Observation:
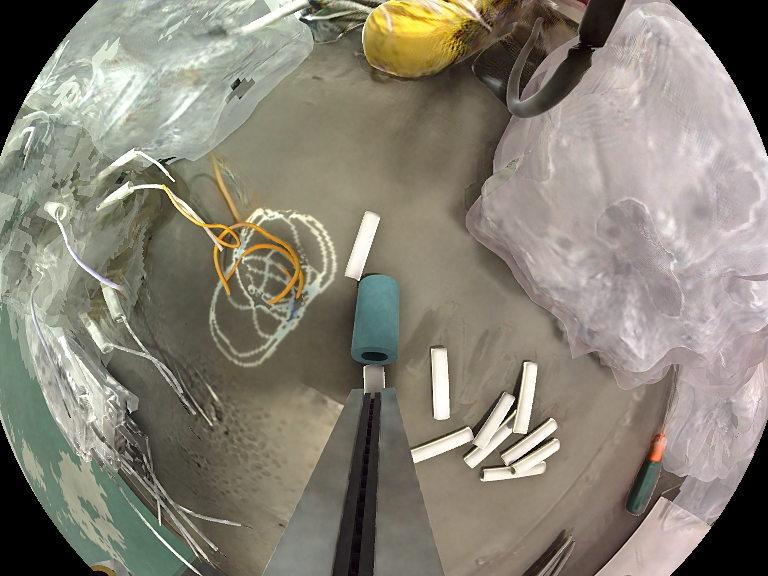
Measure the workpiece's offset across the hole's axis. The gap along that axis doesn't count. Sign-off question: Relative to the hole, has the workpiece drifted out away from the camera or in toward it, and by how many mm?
Out away from the camera, 1.5 mm
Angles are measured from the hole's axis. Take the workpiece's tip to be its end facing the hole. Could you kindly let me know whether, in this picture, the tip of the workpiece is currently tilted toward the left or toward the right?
The tip is tilted toward the left.
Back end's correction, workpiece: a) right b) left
b
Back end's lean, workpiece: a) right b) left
a
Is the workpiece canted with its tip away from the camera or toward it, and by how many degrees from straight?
Tip toward the camera, 6°
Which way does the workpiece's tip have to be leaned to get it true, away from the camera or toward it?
Away
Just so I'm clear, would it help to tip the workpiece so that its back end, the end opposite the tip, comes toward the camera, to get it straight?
Yes
